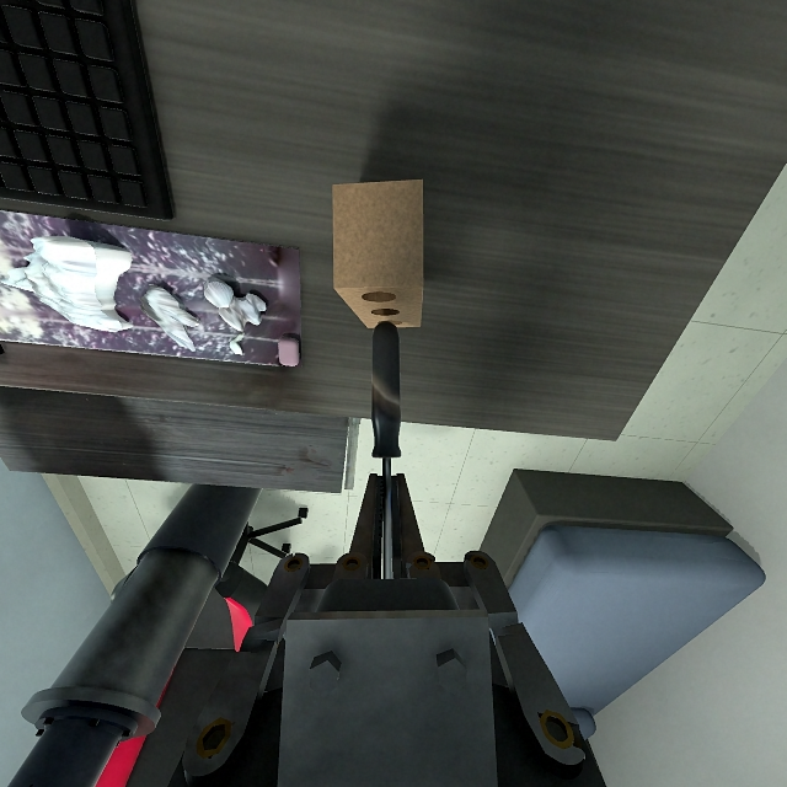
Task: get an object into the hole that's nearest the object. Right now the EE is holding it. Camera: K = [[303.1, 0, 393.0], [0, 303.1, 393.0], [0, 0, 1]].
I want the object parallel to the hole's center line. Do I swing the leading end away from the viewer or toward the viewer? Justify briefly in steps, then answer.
If it were straight, the object would be seen about 78° from end-on
It's seen about 63° from end-on
Its back end leans 78 - 63 = 15° toward the viewer, so its leading end points away from the viewer
Final answer: toward
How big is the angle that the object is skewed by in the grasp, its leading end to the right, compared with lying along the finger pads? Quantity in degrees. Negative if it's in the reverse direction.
0
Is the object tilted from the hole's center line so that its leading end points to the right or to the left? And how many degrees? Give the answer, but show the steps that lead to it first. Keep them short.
Leading end at (385, 322)
50 mm back along its center line: (386, 395)
If it were straight, that would be at (386, 397)
The difference has a component of 0.1 px to the left
At about 1.54 px/mm, that's 0.1 / 1.54 = 0.1 mm
Its back end leans asin(0.1 / 50) = 0° that way
Final answer: 0 degrees
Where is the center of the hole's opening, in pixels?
(385, 312)
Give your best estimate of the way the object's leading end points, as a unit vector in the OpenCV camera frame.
[-0.01, -0.97, 0.24]
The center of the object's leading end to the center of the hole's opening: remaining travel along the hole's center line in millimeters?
8.5 mm
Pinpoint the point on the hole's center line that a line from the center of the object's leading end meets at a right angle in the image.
(385, 324)
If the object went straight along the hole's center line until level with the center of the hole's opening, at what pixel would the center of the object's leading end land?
(385, 310)
